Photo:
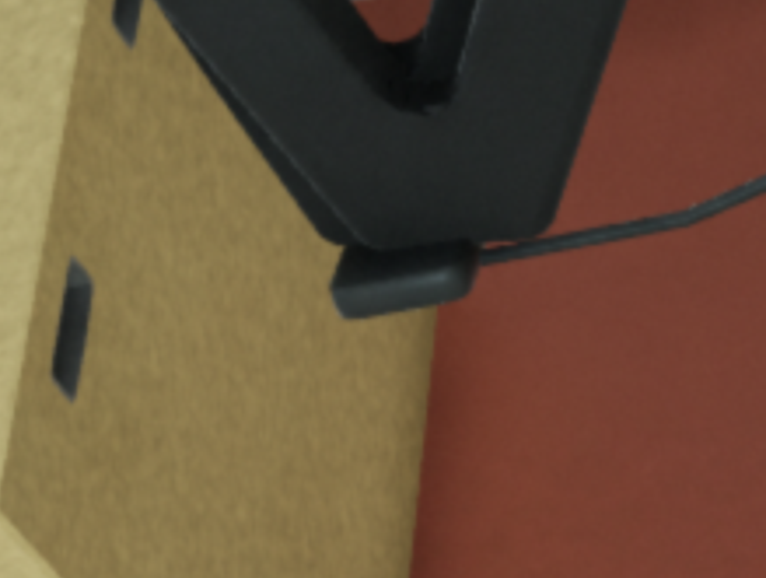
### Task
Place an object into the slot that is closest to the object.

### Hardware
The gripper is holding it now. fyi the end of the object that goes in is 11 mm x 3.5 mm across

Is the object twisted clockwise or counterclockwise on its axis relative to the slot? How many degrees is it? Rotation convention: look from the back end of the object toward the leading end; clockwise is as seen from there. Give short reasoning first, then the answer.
Across its leading end, its midline runs from [336, 254] to [350, 291]
Matched to the slot, that would run from [335, 260] to [351, 285]
So it's rolled about 22° clockwise
Answer: clockwise, 22°
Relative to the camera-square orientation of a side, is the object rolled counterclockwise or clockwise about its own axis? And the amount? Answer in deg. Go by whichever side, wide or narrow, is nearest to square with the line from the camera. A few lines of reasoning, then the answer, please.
Across its leading end, its midline runs from [336, 254] to [350, 291]
Square to the camera, that would run from [339, 251] to [347, 294]
So it's rolled about 28° counterclockwise
Answer: counterclockwise, 28°
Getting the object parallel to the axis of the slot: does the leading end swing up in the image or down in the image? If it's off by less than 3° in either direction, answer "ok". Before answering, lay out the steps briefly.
Leading end at [343, 273]
20 mm back along its center line: [593, 223]
If it were straight, that would be at [588, 224]
The difference has a component of 0.4 px up in the image
At about 13.4 px/mm, that's 0.4 / 13.4 = 0.0 mm
Its back end leans asin(0.0 / 20) = 0° that way
Answer: ok
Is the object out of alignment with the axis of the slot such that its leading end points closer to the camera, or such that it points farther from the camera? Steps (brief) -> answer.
Leading end at [343, 273]
20 mm back along its center line: [593, 223]
If it were straight, that would be at [588, 224]
The difference has a component of 5.2 px farther from the camera
At about 4.45 px/mm, that's 5.2 / 4.45 = 1.2 mm
Its back end leans asin(1.2 / 20) = 3° that way, so its leading end points closer to the camera
Answer: closer
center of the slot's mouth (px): [72, 329]
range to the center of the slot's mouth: 29.9 cm
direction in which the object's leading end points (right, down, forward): [-0.87, 0.17, 0.47]
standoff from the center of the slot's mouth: 23.9 mm
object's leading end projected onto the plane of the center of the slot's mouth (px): [72, 326]
